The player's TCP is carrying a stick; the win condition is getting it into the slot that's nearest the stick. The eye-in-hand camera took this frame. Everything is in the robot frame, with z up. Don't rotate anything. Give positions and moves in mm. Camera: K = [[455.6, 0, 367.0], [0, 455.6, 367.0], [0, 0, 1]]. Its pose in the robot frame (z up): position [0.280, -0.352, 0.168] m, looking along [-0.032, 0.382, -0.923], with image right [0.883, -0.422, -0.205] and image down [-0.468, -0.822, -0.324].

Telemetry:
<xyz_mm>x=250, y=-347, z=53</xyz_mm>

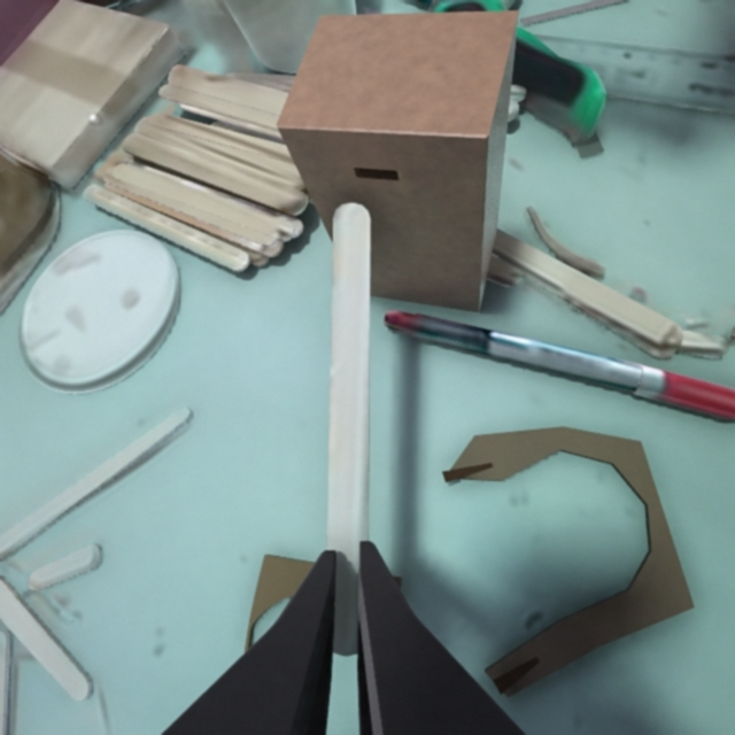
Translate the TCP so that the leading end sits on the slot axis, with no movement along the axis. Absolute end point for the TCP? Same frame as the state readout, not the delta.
x=255, y=-351, z=59
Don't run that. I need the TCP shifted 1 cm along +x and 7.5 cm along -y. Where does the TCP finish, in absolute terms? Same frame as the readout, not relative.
x=260, y=-422, z=53
